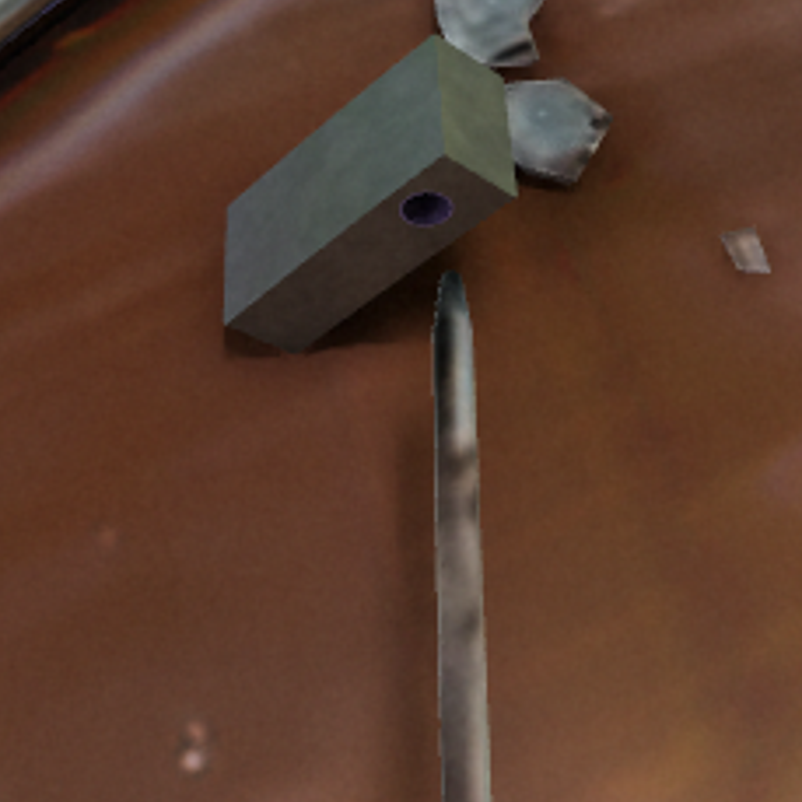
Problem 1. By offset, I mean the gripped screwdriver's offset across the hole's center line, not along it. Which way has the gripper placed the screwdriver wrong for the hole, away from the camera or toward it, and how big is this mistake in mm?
Toward the camera, 3 mm.

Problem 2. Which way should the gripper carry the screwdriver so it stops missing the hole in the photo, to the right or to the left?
It should carry it to the left.

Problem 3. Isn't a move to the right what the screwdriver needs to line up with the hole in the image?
No

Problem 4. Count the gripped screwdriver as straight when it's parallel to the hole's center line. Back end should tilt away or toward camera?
away

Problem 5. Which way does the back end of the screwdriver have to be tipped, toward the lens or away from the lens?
Away from the lens

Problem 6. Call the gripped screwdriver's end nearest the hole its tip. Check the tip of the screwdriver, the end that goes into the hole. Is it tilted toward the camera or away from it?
Away from it
